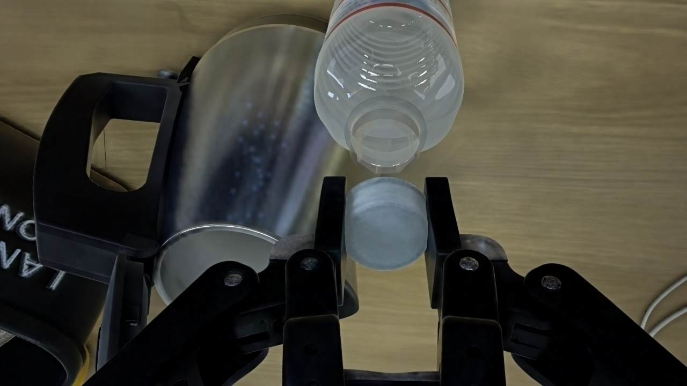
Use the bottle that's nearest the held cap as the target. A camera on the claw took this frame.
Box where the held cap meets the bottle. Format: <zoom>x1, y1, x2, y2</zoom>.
<zoom>320, 90, 520, 290</zoom>
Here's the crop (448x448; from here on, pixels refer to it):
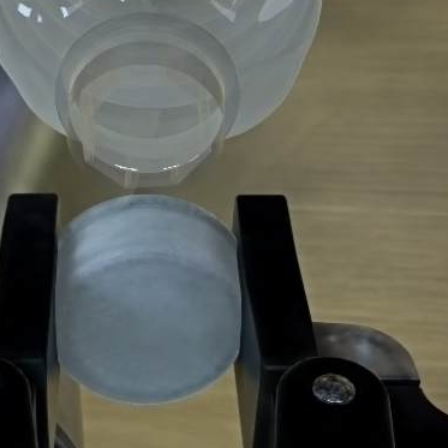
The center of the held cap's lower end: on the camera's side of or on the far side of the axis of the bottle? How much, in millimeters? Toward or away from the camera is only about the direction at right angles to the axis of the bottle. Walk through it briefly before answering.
Leading end at (144, 280), bottle at (144, 134)
Gap along the axis ≈ 30.9 mm
Pushed straight on, it lands at (149, 157)
Its miss has a component of 22.7 px away from the camera
Scale that way ≈ 5.23 px/mm
Offset = 22.7 / 5.23 = 4.3 mm
Answer: far side, 4.3 mm
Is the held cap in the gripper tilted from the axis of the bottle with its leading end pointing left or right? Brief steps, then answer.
Leading end at (144, 280)
10 mm back along its center line: (146, 323)
If it were straight, that would be at (142, 327)
The difference has a component of 3.8 px right
At about 7.45 px/mm, that's 3.8 / 7.45 = 0.5 mm
Its back end leans asin(0.5 / 10) = 3° that way, so its leading end points left
Answer: left
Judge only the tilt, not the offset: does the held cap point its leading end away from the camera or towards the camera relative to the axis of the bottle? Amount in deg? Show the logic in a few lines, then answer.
Leading end at (144, 280)
10 mm back along its center line: (146, 323)
If it were straight, that would be at (142, 327)
The difference has a component of 4.2 px towards the camera
At about 5.55 px/mm, that's 4.2 / 5.55 = 0.8 mm
Its back end leans asin(0.8 / 10) = 5° that way, so its leading end points away from the camera
Answer: away, 5 degrees
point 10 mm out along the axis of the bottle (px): (143, 170)
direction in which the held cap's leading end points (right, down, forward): [0.04, -0.55, 0.84]
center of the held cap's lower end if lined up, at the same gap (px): (138, 256)
